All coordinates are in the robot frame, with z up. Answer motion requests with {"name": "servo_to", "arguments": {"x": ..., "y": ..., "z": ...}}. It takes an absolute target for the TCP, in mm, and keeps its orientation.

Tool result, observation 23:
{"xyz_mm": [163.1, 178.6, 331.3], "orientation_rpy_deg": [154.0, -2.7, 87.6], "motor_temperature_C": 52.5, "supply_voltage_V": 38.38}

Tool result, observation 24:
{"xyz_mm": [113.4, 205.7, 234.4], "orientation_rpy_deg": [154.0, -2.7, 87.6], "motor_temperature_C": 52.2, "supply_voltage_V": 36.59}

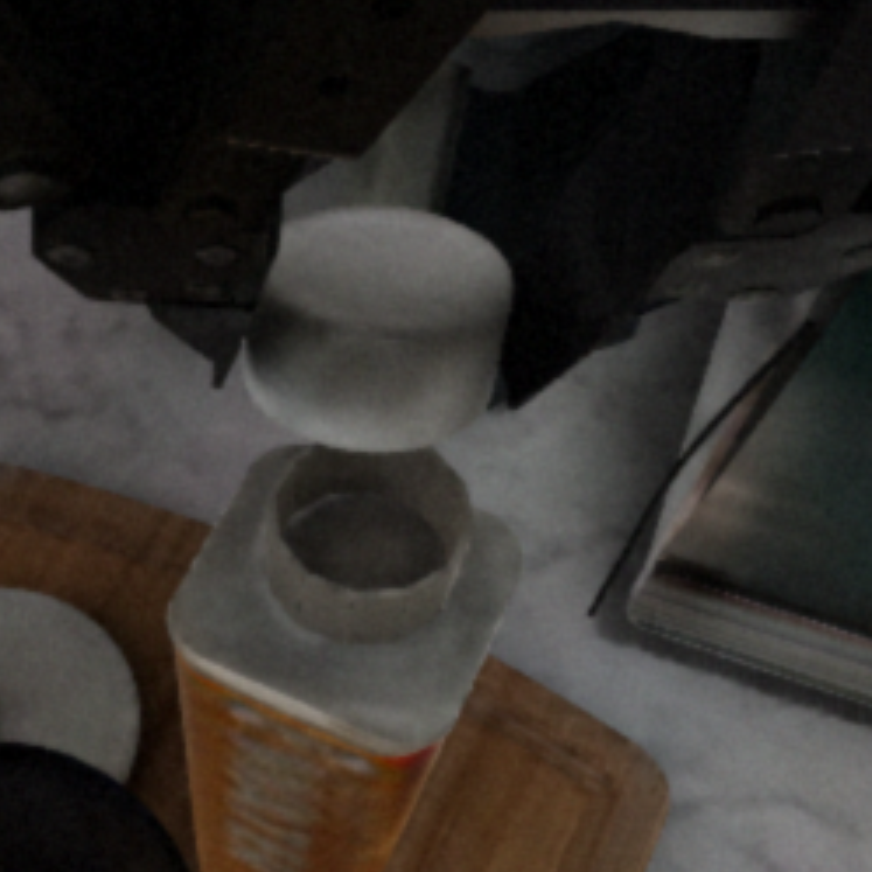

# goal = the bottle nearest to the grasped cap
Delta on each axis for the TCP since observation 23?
[-49.7, 27.1, -96.9]

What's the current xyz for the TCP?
[113.4, 205.7, 234.4]

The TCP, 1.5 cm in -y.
{"name": "servo_to", "arguments": {"x": 113.4, "y": 190.7, "z": 234.4}}
